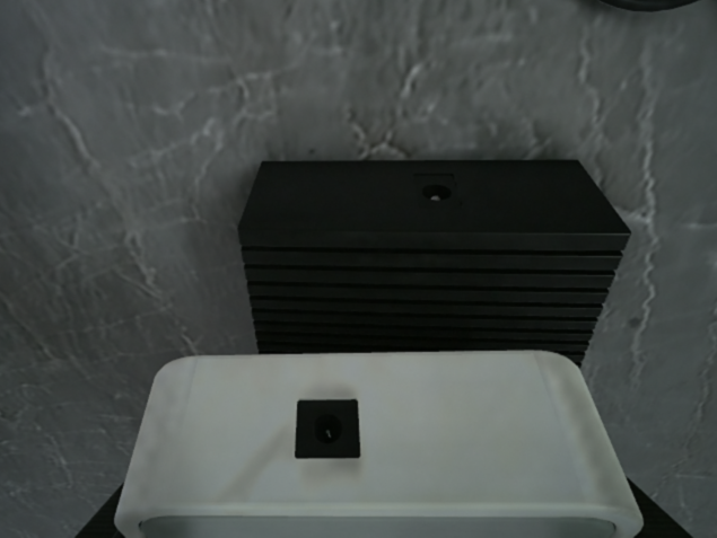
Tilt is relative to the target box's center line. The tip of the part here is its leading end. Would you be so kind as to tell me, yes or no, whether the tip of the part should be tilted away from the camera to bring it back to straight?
Yes
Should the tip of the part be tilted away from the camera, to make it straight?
Yes
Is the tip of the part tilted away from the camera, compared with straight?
No
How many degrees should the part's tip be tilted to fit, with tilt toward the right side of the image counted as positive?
3°
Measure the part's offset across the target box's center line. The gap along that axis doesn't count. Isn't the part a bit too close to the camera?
Yes
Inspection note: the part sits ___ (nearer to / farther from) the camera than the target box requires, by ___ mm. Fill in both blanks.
Nearer to, 11.0 mm
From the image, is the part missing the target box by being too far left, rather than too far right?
Yes
